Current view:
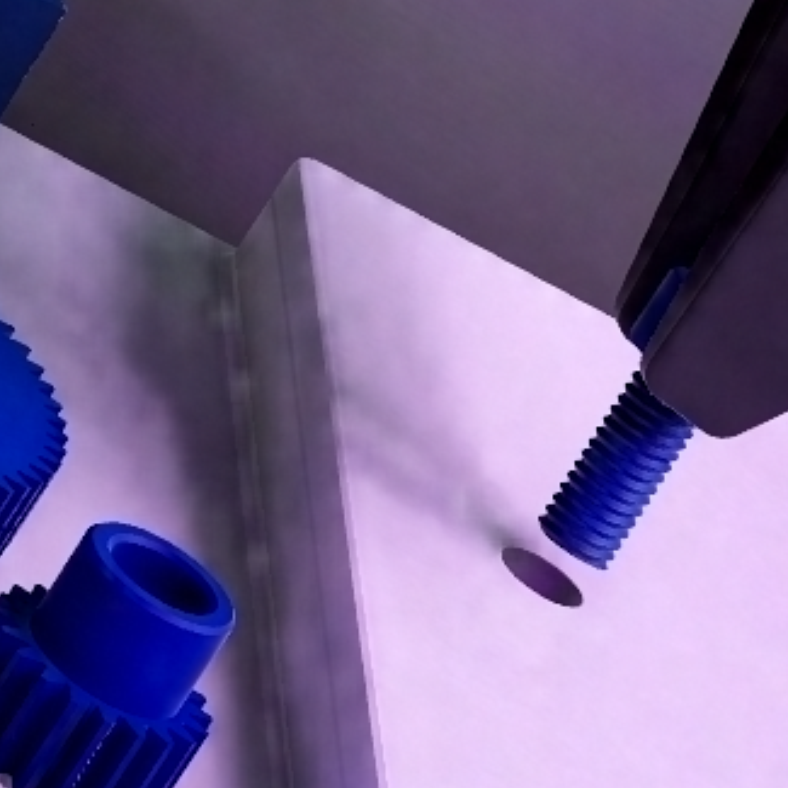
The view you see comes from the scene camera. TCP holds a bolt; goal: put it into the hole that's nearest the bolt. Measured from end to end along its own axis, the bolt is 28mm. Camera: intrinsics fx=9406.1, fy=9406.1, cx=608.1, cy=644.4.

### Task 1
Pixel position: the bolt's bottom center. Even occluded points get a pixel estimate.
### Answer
(571, 545)
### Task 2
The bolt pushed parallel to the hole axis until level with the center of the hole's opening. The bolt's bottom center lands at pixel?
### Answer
(548, 578)
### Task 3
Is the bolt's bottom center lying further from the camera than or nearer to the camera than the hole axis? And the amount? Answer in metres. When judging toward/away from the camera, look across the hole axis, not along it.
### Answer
further, 0.0004 m
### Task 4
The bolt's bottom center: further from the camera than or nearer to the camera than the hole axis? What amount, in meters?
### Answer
further, 0.0004 m
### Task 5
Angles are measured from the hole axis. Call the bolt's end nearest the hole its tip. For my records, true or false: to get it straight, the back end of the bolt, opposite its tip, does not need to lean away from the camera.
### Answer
True
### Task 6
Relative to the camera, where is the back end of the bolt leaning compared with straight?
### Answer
Away from the camera
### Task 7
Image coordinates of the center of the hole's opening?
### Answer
(542, 576)
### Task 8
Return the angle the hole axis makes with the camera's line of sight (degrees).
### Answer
70 deg
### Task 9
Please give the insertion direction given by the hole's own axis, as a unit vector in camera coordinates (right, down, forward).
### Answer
[-0.53, 0.77, 0.35]
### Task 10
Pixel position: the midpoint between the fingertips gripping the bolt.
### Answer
(673, 391)
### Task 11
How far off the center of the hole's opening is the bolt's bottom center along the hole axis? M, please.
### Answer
0.0040 m
